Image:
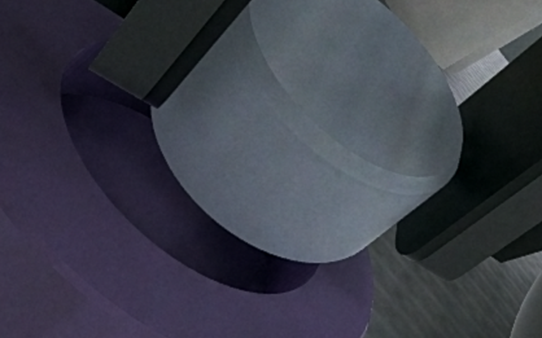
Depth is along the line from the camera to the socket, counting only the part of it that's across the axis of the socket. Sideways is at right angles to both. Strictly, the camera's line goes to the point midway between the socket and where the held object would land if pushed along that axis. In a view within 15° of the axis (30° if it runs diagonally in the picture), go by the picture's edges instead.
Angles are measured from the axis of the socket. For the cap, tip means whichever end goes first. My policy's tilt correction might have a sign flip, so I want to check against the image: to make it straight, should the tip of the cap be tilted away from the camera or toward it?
The tip should be tilted toward the camera.
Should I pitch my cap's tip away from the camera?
No.
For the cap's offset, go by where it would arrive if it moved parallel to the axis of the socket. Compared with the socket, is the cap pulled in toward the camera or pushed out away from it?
Pushed out
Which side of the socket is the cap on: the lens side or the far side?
the far side
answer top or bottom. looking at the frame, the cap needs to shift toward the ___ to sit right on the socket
top
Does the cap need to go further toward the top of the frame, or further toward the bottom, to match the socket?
Further toward the top
